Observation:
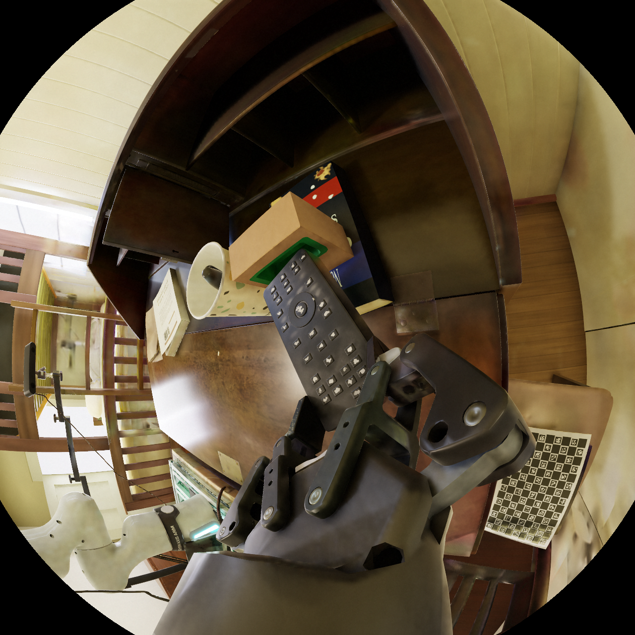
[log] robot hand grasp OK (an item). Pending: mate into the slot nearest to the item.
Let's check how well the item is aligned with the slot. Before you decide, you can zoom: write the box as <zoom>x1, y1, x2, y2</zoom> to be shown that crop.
<zoom>140, 170, 430, 460</zoom>
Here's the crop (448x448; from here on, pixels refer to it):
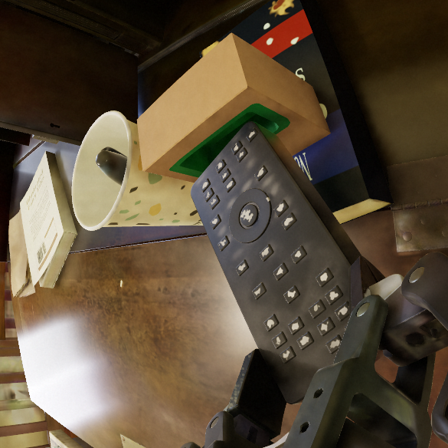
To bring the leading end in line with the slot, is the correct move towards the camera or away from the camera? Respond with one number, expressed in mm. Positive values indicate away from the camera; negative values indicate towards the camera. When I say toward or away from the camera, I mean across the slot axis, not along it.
0.1
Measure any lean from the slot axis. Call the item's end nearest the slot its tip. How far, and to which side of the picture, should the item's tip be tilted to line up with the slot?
11° to the right
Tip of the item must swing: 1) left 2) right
2
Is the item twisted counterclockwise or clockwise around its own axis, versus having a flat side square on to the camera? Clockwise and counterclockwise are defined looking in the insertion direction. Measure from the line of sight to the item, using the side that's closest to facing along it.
Counterclockwise
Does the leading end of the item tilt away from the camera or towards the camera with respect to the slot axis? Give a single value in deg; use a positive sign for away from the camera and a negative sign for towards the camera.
17
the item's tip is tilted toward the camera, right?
no
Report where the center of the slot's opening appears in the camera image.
(228,145)
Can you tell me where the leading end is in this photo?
(231,161)
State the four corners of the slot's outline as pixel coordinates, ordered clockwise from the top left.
(177,165), (249,110), (282,126), (211,174)
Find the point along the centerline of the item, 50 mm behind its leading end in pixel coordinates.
(266,224)
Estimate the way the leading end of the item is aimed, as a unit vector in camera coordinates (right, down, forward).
[-0.42, -0.73, 0.55]
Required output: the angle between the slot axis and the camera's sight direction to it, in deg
59 degrees
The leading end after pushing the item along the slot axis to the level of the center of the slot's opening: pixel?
(228,145)
